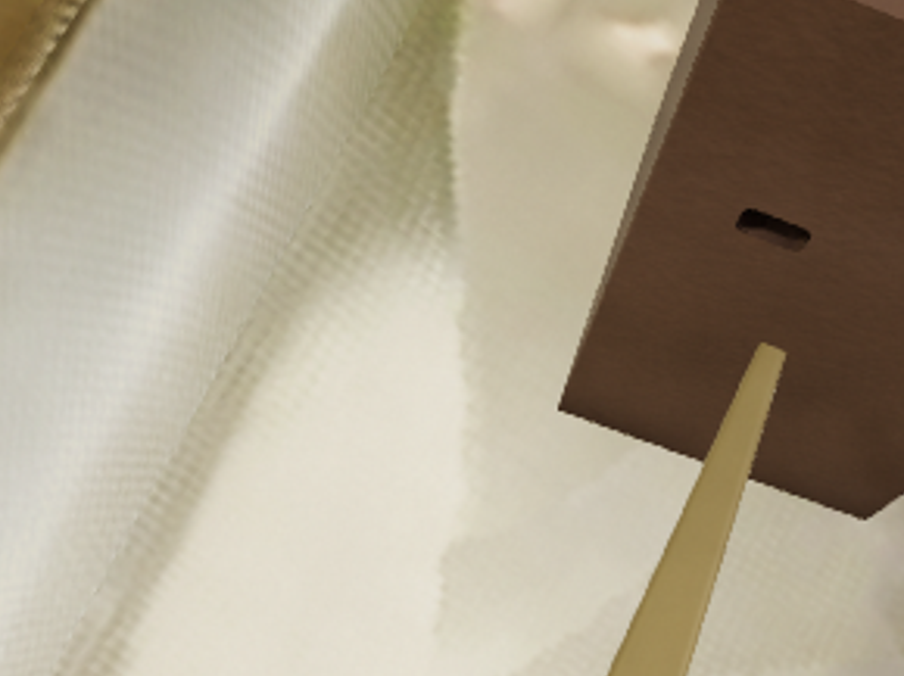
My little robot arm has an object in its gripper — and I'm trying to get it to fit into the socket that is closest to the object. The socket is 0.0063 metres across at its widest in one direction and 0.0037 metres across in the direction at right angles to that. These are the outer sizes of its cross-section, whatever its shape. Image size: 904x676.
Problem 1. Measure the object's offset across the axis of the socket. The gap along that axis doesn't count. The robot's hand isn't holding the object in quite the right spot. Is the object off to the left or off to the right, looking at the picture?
It's off to the right.

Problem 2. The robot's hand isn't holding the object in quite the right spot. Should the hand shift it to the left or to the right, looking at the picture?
It should shift it to the left.

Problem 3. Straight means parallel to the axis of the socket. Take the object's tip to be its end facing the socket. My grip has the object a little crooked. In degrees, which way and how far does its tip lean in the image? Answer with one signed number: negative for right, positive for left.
-4.2°

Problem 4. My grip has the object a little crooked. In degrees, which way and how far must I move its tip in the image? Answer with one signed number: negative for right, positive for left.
4.2°

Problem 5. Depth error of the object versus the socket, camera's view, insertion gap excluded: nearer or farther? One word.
farther

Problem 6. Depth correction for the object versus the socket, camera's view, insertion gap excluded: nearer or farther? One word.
nearer
